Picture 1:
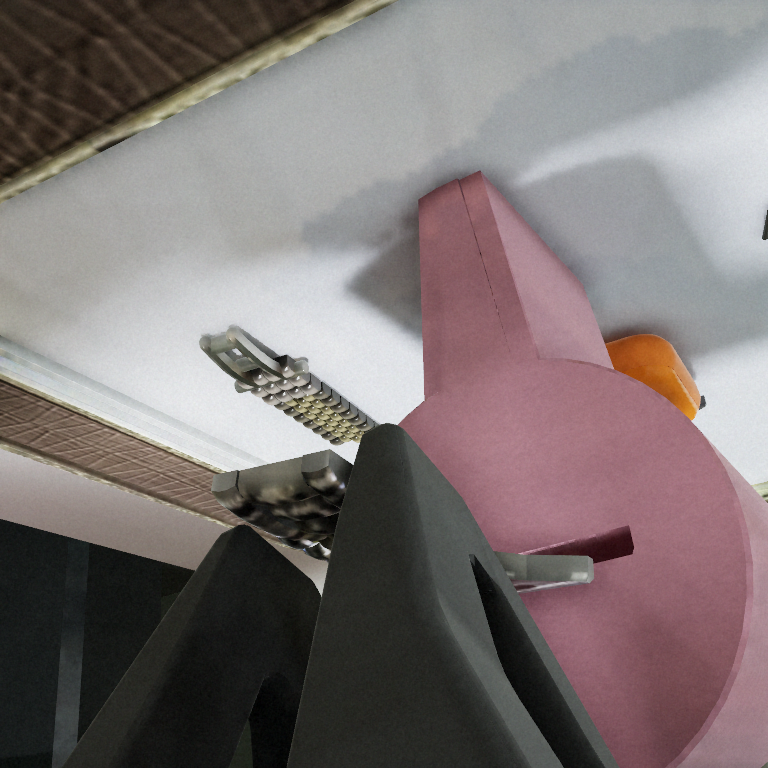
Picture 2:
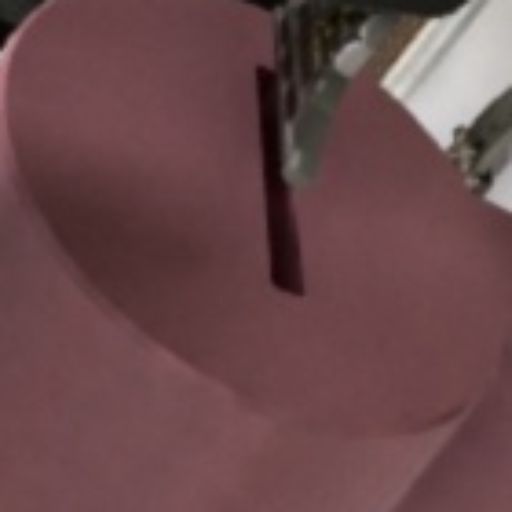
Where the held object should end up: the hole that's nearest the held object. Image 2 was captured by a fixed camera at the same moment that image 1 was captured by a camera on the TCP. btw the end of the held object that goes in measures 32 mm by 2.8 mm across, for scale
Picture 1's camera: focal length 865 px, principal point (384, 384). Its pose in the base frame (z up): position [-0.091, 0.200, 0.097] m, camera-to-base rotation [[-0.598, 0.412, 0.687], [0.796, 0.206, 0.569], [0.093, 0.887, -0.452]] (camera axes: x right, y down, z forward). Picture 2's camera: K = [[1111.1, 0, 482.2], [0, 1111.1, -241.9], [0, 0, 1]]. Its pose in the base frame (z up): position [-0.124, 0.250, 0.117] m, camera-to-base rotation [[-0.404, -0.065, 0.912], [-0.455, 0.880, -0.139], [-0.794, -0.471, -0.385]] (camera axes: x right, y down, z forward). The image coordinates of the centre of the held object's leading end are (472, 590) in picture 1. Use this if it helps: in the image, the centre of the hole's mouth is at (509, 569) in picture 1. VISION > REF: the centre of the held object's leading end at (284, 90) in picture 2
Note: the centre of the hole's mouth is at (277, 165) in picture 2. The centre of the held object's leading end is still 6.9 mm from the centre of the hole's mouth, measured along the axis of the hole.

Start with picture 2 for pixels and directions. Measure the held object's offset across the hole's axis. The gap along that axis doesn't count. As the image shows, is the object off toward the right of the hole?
No

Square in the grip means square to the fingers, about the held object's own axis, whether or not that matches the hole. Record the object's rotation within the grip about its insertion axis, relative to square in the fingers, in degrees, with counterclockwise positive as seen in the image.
-18.9°

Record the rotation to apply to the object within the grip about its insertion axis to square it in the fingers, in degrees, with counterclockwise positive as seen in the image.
+18.9°

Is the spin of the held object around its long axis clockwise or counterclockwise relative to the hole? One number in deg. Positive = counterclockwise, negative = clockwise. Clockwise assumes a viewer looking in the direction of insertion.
-5.7

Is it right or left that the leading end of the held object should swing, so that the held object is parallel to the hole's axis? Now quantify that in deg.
right, 4.8°

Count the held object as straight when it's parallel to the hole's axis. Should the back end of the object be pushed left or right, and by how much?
Left, 4.8°

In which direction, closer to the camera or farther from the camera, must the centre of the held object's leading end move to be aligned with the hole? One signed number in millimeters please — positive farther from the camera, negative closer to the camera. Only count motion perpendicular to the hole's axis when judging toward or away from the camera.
-1

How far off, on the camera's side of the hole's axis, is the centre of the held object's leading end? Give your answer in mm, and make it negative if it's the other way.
-1

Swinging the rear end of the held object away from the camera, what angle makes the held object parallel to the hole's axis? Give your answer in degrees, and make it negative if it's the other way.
-7.5
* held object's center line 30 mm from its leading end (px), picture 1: (303, 510)
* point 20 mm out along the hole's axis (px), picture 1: (429, 539)
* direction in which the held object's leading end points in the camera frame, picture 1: [0.62, 0.42, 0.66]
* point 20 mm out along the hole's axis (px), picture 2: (384, 15)
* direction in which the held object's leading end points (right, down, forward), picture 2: [-0.64, 0.76, 0.05]
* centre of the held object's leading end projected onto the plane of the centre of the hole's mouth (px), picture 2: (248, 141)
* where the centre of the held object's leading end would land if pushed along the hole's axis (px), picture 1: (498, 598)

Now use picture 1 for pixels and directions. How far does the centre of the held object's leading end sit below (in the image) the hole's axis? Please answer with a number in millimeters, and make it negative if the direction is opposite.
4

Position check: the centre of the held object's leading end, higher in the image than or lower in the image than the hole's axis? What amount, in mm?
lower, 4 mm

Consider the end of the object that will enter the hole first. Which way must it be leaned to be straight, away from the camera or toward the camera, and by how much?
Away from the camera, 7.7°

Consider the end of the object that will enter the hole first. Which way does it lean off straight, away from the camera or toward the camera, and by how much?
Toward the camera, 7.7°
